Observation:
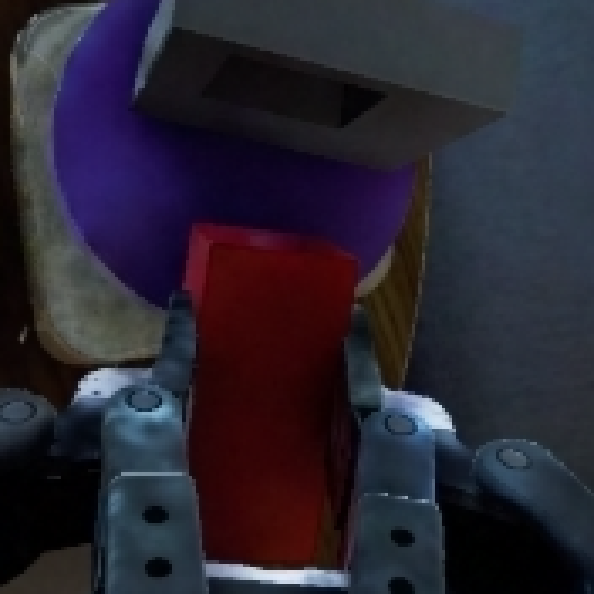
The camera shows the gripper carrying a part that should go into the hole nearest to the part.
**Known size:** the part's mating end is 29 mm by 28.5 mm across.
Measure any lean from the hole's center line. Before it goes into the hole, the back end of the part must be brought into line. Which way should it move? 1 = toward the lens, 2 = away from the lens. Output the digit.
1
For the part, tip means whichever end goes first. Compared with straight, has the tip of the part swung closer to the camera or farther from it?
closer
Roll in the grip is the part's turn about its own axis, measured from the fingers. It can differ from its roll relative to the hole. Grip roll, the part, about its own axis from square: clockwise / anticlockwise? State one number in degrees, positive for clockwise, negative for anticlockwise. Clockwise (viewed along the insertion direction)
8.6
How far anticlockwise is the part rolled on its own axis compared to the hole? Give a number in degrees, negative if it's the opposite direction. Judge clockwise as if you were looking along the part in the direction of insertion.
0.3
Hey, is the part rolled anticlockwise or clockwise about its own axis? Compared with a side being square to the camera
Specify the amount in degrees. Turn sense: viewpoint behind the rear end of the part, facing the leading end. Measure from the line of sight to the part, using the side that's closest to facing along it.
12.5° clockwise
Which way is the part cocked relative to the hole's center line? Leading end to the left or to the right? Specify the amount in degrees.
1.3° left
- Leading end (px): (272,239)
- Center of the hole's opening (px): (290,95)
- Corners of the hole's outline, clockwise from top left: (230,53), (389,94), (339,129), (200,95)
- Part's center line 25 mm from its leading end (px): (253,362)
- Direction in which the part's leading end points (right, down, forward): [0.15, -0.99, -0.02]
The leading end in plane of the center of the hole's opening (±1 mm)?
No
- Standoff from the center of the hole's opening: 0.0304 m
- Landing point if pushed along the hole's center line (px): (298,96)
